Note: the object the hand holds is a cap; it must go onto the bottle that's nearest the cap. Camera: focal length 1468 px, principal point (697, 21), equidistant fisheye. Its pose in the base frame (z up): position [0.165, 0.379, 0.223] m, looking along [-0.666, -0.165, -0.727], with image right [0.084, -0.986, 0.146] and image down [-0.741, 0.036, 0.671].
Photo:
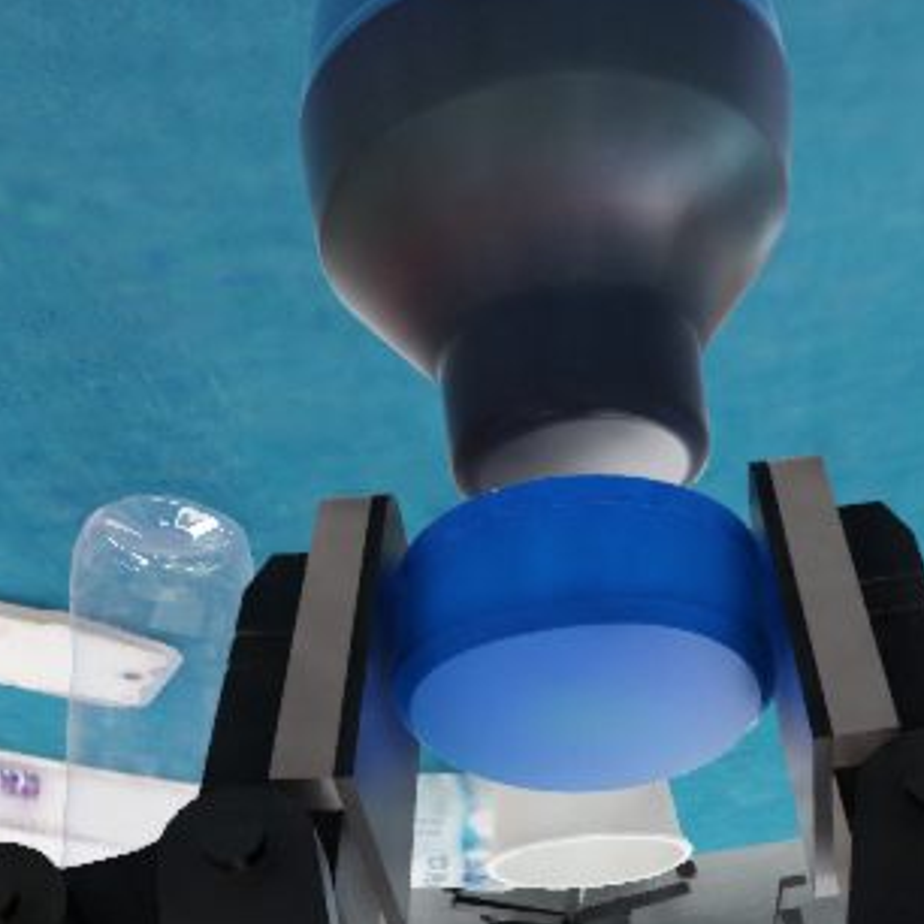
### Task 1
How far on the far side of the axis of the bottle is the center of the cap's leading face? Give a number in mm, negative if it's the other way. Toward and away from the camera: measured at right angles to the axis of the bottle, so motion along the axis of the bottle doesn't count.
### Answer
-8.6
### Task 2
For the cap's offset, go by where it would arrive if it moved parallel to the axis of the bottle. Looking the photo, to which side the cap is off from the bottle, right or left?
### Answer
Left
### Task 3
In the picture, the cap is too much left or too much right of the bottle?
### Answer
Too much left
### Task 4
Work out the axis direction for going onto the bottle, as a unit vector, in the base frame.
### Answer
[0.00, 0.00, -1.00]
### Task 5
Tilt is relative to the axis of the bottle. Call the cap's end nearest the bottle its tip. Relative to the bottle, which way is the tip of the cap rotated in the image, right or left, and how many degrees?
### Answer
Right, 2 degrees
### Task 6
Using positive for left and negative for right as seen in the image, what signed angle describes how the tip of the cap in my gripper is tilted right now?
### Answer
-2°
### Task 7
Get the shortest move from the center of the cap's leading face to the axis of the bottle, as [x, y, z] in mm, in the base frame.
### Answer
[-8.5, -2.1, 0.0]
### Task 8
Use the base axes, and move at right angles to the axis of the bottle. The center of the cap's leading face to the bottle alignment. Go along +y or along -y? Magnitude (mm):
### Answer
-y, 2.1 mm
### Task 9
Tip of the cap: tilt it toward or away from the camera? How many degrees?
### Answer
Toward, 11°
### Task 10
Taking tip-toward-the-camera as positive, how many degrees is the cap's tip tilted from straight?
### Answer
-11 degrees
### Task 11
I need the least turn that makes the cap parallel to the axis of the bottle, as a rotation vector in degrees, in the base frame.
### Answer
[3, -11, 0]
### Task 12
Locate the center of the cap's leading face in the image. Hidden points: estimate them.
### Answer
(580, 583)
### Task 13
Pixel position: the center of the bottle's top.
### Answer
(582, 476)
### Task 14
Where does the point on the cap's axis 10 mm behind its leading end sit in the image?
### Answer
(587, 669)
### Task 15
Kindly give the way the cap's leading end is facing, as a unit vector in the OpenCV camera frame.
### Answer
[-0.11, -0.52, 0.85]
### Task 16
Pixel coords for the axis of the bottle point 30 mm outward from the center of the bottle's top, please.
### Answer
(615, 740)
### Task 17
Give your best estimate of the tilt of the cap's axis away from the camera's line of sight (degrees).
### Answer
53 degrees
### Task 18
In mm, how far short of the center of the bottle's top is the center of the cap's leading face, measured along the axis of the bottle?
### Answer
16.8 mm
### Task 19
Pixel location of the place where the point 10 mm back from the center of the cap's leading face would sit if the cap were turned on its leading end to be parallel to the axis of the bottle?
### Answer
(592, 679)
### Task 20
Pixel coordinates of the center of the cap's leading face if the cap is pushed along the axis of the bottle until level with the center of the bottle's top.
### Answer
(563, 435)
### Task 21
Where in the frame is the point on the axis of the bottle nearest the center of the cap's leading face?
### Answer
(599, 618)
